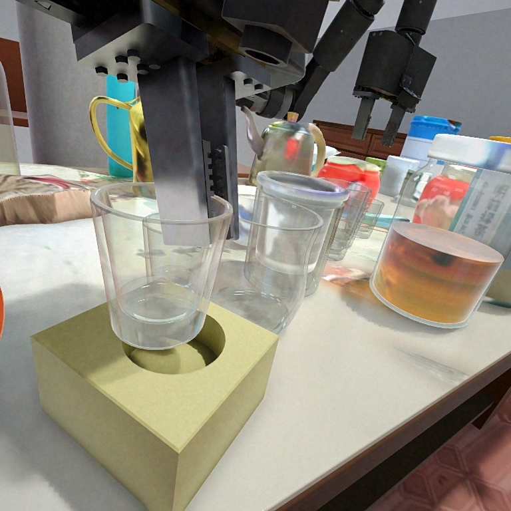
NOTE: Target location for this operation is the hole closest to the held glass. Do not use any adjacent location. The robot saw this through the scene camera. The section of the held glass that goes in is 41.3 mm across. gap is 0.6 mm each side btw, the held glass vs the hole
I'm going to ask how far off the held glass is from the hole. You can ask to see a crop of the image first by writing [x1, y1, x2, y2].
[20, 140, 280, 400]
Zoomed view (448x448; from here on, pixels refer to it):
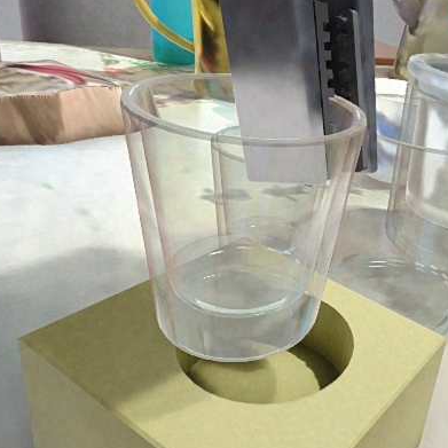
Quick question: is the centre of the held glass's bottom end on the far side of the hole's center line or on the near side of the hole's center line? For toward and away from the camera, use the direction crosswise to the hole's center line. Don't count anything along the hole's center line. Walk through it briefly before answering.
Lower end at (240, 312), hole at (268, 337)
Gap along the axis ≈ 3.5 mm
Pushed straight in, it lands at (239, 323)
Its miss has a component of 14.4 px to the far side
Scale that way ≈ 2.6 px/mm
Offset = 14.4 / 2.6 = 5.5 mm
Answer: Far side
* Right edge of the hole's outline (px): (353, 337)
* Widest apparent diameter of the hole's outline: 179 px
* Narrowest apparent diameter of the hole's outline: 116 px
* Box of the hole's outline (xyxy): [175, 288, 353, 404]
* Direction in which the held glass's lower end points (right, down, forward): [-0.17, 0.90, 0.40]
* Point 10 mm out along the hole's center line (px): (271, 304)
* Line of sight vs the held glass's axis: 53 degrees
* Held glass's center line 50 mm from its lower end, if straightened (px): (251, 121)
